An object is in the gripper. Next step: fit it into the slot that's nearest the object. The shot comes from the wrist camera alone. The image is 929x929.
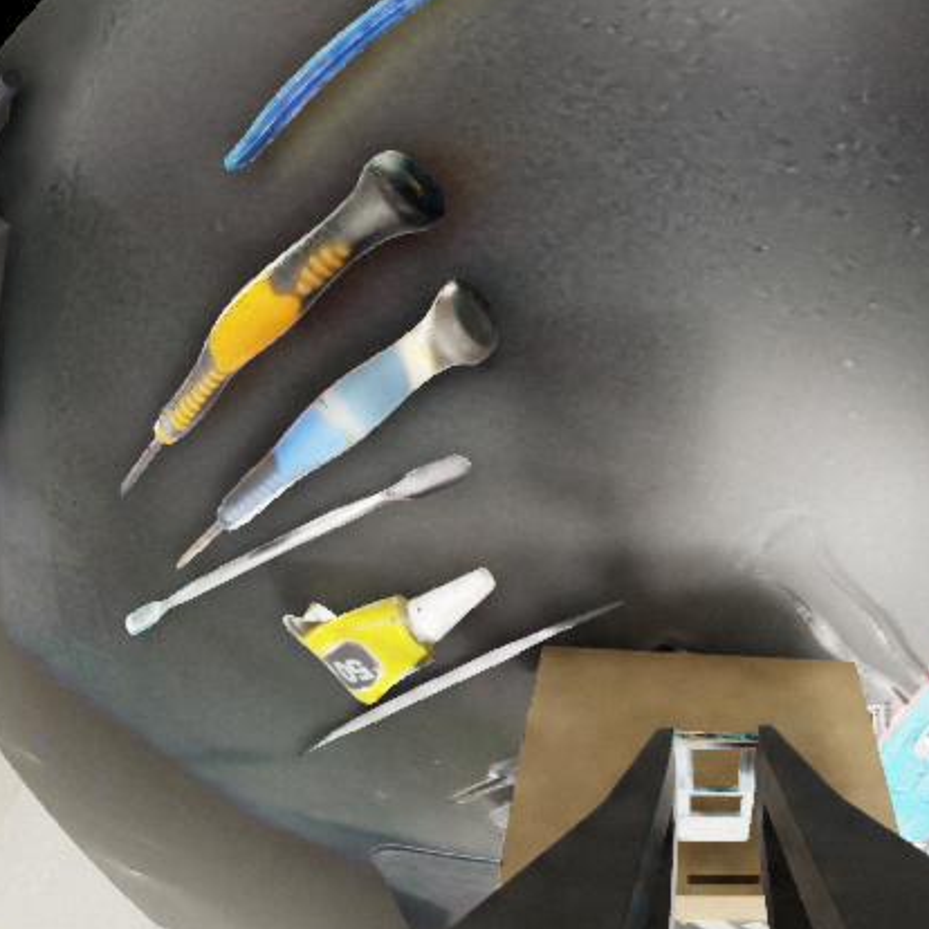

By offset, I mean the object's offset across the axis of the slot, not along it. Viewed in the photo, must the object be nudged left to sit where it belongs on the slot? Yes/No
No
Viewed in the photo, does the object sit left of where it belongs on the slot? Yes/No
Yes
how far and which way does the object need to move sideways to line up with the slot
5 mm right
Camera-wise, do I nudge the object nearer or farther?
nearer
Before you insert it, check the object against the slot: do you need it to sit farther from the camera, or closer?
Closer
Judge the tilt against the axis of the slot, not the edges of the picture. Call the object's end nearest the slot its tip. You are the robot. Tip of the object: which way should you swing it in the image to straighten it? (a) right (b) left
b
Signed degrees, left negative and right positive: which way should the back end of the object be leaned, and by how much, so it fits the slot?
+4°
